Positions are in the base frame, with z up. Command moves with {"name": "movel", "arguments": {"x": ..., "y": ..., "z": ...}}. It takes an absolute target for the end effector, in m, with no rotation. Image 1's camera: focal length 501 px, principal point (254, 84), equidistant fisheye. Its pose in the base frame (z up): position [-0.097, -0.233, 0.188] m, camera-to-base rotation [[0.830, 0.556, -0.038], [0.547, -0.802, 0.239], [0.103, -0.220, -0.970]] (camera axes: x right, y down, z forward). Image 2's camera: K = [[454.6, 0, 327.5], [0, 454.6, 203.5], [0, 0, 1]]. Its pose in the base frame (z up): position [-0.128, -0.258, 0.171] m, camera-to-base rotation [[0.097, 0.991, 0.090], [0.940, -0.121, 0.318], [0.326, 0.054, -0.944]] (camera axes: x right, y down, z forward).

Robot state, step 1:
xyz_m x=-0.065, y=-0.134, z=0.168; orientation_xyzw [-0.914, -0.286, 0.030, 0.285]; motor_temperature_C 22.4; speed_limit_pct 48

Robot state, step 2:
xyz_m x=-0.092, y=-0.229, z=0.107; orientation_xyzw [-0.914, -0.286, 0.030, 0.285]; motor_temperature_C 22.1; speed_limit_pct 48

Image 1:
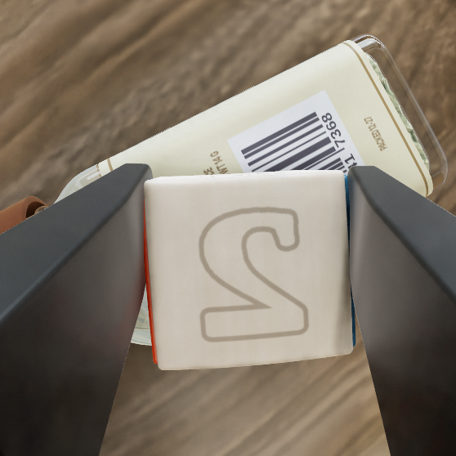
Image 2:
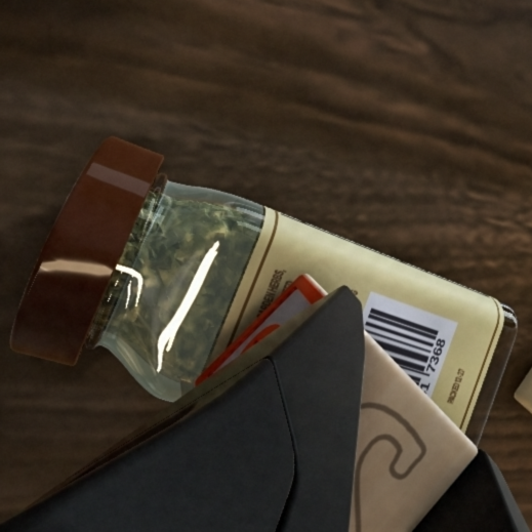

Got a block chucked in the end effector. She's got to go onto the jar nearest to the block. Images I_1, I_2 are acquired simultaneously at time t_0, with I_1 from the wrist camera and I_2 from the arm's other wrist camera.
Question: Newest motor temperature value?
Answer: 22.1 C
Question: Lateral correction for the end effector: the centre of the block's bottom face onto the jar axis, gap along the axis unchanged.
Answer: {"name": "movel", "arguments": {"x": -0.096, "y": -0.220, "z": 0.107}}
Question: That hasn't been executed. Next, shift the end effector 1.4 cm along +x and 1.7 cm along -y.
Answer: {"name": "movel", "arguments": {"x": -0.078, "y": -0.246, "z": 0.107}}
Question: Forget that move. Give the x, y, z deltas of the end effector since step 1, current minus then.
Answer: x=-0.027, y=-0.095, z=-0.061
